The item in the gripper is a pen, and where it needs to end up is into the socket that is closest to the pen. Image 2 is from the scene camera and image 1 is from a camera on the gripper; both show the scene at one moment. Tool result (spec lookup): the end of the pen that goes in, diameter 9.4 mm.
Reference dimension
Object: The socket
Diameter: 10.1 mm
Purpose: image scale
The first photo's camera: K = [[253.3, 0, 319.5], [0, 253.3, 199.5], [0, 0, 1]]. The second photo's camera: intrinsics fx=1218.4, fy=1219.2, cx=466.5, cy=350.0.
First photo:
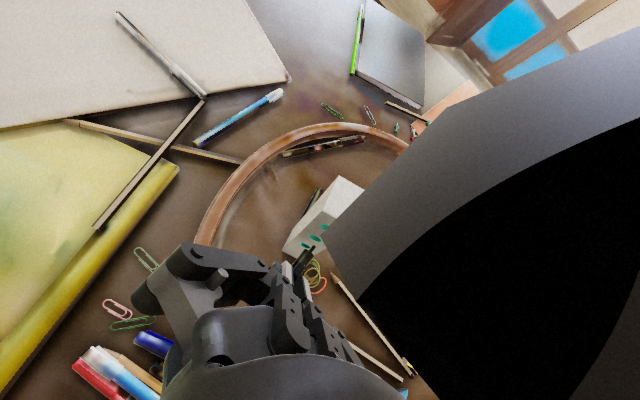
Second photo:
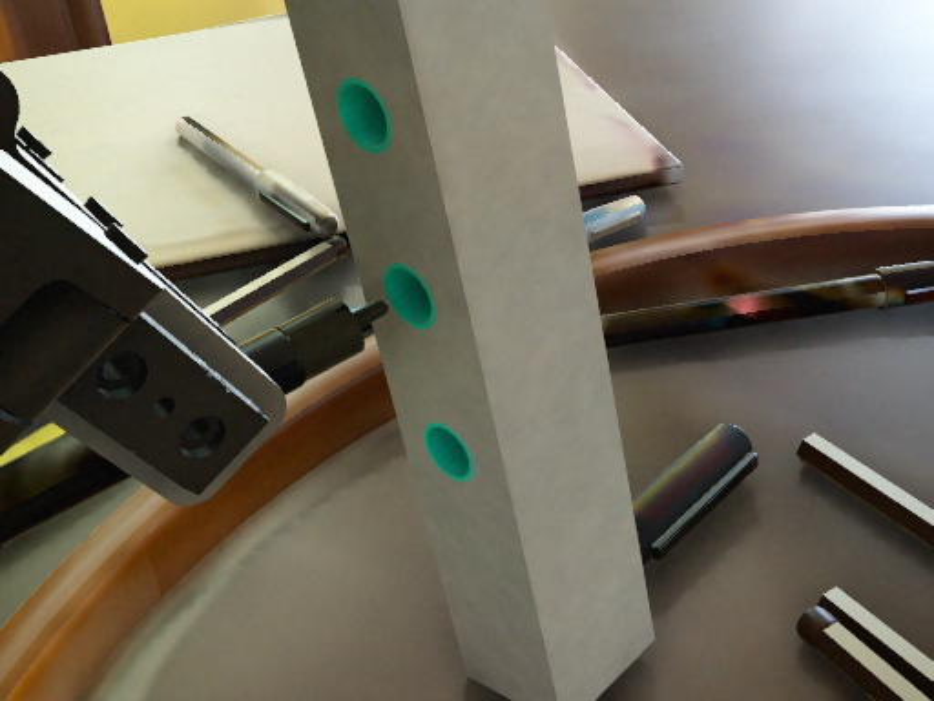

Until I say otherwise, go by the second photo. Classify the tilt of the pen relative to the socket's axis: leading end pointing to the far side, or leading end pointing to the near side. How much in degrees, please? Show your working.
If it were straight, the pen would be seen about 58° from end-on
It's seen about 70° from end-on
Its tail end leans 70 - 58 = 12° to the far side, so its leading end points to the near side
Answer: Near side, 12°
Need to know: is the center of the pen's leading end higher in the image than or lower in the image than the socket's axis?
Higher
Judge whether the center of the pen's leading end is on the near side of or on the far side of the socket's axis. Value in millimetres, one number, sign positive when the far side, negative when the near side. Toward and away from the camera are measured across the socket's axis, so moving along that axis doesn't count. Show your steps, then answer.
The second photo: leading end at (387, 304), socket at (408, 296)
The first photo: leading end at (314, 245), socket at (315, 238)
Let g be the gap along the axis, d the offset away from the second photo's camera, and s the offset downward in the second photo
s ≈ -0.8 mm
In the second photo it looks 3.5 mm out along the axis: 0.83 g + 0.55 d = 3.5
In the first photo it looks 2.3 mm across the axis (right is positive): -0.94 d + 0.35 s = 2.3
Solving: g = 6.0 mm, d = -2.7 mm
Answer: -2.7
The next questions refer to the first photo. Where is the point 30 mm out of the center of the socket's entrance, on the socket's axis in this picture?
(299, 273)
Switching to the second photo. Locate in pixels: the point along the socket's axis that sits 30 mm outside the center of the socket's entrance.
(265, 385)
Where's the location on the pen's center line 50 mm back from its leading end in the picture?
(93, 456)
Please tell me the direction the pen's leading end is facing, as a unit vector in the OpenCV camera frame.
[0.81, -0.45, 0.37]
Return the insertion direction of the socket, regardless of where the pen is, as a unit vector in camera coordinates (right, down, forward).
[0.68, -0.47, 0.56]
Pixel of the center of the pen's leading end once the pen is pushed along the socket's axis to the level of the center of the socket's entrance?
(414, 287)
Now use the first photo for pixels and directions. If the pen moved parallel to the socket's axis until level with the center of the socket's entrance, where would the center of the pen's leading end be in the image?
(317, 239)
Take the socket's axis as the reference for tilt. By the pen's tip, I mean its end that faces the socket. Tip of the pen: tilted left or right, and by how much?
Right by 13°
